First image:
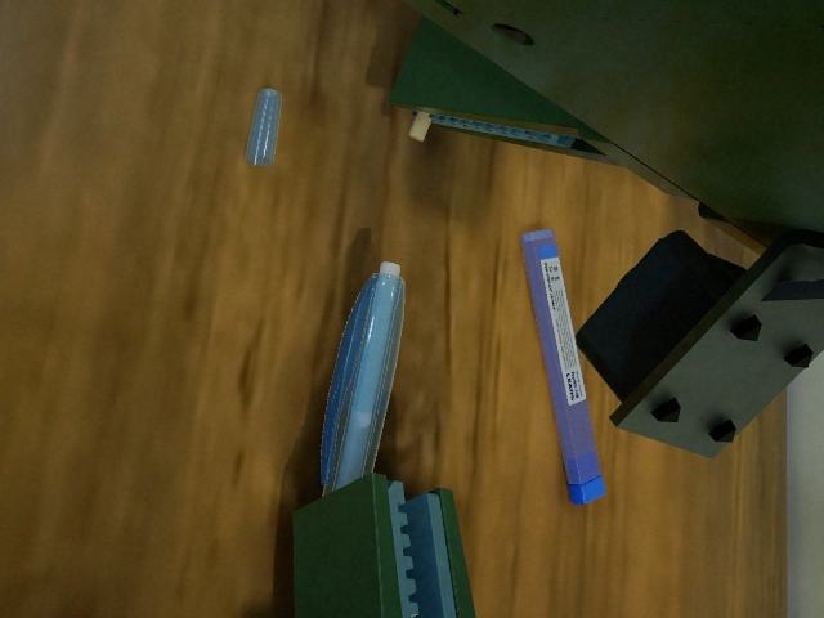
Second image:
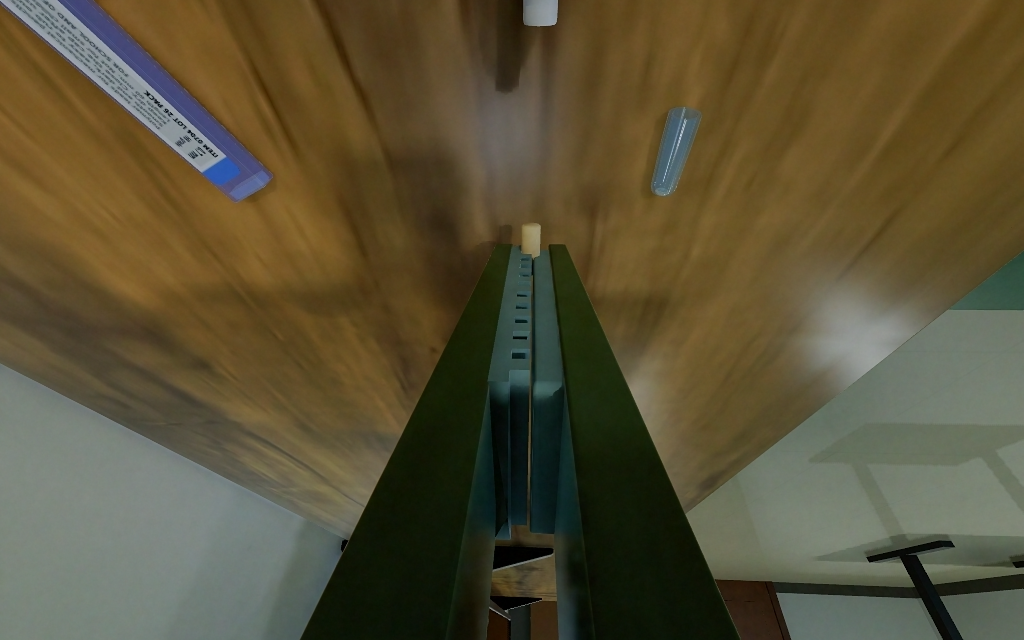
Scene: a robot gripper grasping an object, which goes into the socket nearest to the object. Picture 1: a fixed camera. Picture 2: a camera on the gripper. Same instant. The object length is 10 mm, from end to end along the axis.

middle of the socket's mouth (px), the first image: x=390, y=265
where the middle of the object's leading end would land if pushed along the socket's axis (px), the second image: x=533, y=22
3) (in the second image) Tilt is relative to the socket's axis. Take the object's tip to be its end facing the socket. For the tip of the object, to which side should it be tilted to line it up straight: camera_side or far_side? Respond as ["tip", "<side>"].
["tip", "camera_side"]
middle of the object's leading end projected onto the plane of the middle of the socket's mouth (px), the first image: x=391, y=266
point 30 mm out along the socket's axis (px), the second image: x=535, y=228
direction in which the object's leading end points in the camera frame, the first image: [-0.38, 0.93, 0.03]
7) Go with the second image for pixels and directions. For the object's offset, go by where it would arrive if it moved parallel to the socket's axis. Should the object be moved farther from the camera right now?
No
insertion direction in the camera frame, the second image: [-0.02, -0.71, -0.71]
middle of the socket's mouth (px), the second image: x=540, y=23
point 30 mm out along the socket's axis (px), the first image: x=415, y=135
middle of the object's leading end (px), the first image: x=415, y=138
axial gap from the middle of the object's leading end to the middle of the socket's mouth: 30 mm
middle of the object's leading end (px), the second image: x=531, y=224
